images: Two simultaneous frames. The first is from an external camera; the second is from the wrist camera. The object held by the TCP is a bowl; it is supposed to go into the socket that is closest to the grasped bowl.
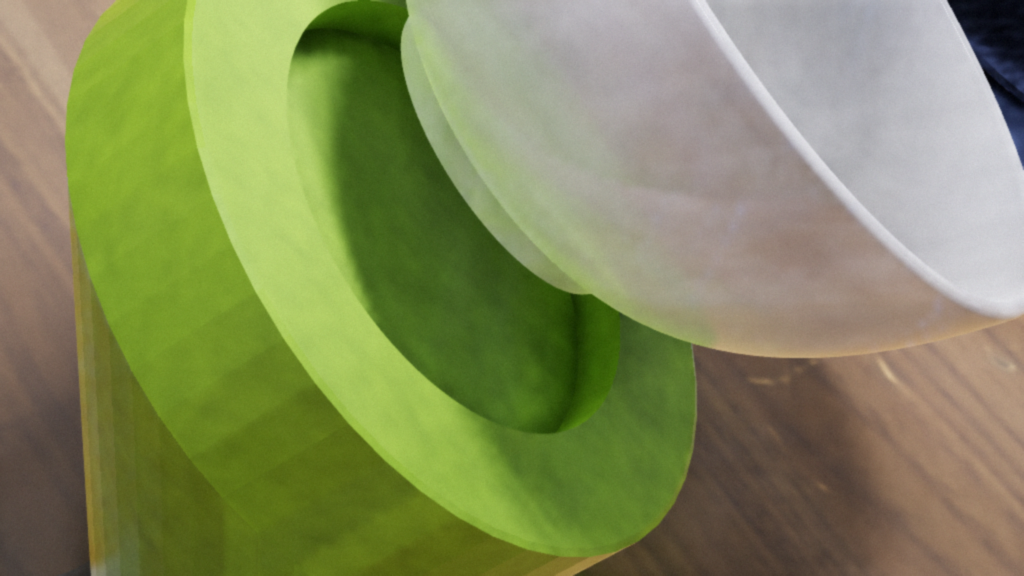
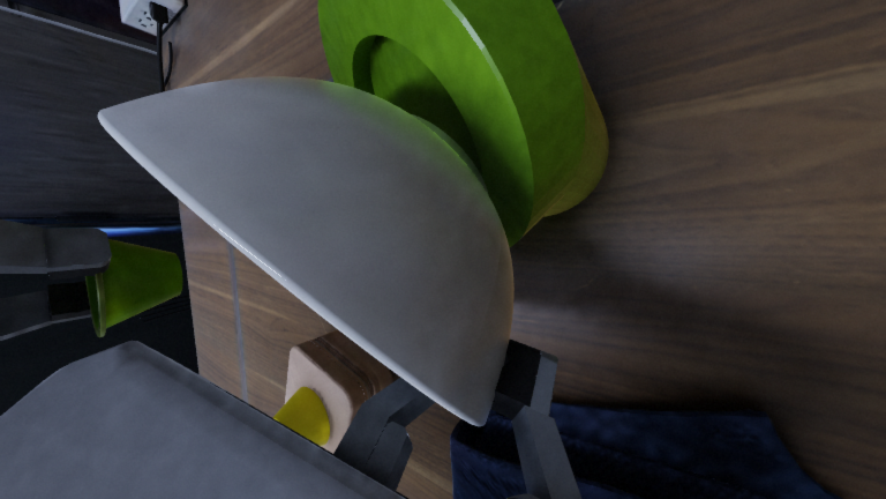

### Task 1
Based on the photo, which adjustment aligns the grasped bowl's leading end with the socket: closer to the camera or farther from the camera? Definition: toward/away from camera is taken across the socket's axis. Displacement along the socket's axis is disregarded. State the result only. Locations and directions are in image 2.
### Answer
farther
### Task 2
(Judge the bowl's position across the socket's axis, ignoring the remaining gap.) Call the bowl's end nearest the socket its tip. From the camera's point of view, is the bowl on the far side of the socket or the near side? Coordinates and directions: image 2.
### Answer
The near side
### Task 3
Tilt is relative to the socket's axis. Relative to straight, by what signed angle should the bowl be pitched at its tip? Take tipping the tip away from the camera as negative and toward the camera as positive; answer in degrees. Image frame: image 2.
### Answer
+2.6°
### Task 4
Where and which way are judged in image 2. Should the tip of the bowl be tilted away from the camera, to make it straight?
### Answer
No
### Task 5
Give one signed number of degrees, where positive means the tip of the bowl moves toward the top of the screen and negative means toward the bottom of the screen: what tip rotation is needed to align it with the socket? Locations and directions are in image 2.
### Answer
-7.9
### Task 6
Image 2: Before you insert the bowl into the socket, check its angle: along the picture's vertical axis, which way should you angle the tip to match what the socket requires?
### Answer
Down
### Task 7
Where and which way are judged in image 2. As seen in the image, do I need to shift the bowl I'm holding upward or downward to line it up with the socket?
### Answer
upward
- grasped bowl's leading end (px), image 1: [507, 150]
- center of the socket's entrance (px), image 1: [461, 212]
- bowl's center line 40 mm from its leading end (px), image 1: [690, 30]
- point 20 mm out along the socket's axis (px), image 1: [547, 158]
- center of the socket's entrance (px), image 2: [413, 142]
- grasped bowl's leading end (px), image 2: [433, 174]
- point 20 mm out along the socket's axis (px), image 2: [379, 167]
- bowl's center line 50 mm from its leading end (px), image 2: [352, 260]
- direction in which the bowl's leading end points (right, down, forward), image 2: [0.61, -0.73, 0.30]
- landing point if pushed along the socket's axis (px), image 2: [440, 168]
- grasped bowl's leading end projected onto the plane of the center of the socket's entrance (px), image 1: [488, 162]
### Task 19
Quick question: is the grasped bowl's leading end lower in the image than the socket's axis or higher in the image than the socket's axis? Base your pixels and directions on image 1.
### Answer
higher
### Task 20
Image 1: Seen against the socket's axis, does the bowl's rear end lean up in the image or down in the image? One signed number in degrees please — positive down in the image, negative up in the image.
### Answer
-1.1
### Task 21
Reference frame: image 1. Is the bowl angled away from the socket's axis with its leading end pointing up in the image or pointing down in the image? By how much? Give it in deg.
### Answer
down, 1.1°
